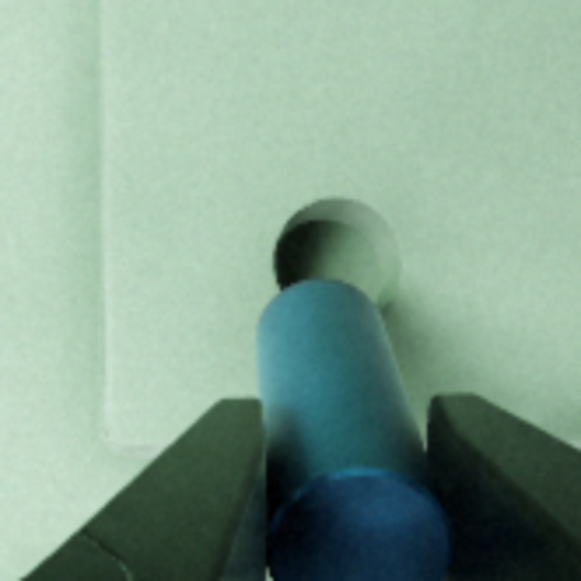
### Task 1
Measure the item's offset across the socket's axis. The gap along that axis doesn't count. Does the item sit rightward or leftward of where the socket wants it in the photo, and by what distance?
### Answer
Leftward, 3.6 mm

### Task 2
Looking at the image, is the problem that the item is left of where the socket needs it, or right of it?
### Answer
It's left of it.

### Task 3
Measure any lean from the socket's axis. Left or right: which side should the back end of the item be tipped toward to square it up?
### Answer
Right

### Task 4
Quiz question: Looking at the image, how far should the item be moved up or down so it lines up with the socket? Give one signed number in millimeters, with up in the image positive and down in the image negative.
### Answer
+11.0 mm

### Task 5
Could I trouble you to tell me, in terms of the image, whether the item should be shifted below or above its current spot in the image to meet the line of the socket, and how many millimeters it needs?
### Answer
Above, 11.0 mm

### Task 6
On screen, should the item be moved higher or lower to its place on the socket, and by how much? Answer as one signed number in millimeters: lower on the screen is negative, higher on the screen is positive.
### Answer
+11.0 mm

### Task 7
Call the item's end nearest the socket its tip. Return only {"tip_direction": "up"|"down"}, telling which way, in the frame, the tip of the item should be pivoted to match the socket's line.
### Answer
{"tip_direction": "down"}

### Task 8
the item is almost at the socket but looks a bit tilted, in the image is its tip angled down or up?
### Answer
its tip is angled up.
